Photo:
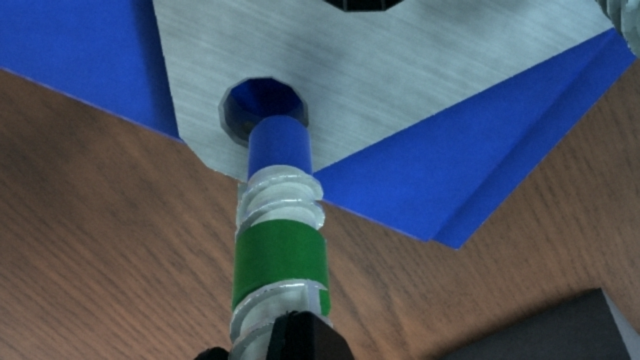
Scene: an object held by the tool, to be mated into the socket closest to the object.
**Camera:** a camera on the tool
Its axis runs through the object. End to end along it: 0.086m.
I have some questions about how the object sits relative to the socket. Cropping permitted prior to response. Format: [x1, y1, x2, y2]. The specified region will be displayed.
[150, 50, 460, 360]
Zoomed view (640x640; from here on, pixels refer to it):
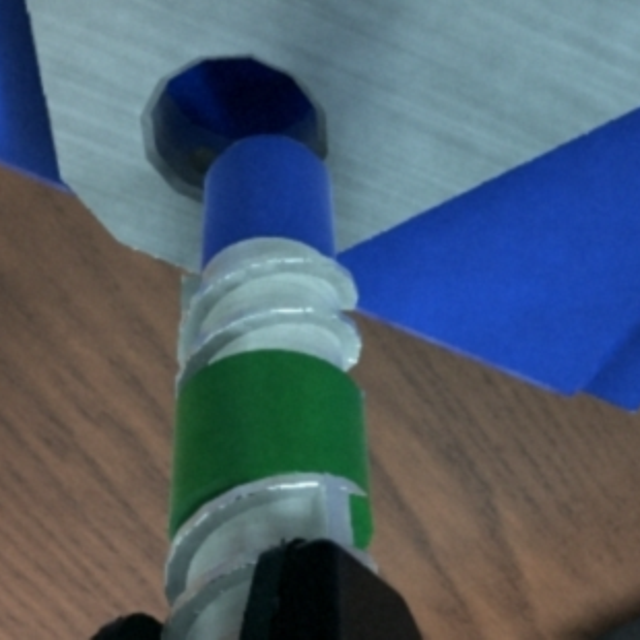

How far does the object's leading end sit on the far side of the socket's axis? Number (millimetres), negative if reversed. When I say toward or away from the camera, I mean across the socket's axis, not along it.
+3.1

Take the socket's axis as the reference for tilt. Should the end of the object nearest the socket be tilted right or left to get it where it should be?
right

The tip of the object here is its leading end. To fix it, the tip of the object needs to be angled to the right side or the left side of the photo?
It needs to be angled to the right side.

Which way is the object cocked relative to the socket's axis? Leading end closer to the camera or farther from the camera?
Closer

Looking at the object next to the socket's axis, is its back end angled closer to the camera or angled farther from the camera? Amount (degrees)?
5° farther

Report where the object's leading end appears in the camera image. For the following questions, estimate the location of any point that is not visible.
(268, 172)

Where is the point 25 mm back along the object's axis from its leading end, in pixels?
(269, 316)

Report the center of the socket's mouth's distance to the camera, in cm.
17.6 cm

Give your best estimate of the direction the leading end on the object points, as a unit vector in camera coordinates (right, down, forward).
[-0.05, -0.70, 0.72]

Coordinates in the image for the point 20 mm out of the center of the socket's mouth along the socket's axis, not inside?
(222, 232)

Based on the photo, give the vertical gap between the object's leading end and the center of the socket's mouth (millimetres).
2.8

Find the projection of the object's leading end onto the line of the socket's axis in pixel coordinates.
(233, 148)

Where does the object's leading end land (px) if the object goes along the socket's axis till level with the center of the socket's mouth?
(269, 160)

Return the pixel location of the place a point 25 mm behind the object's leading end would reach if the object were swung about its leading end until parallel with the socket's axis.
(256, 301)
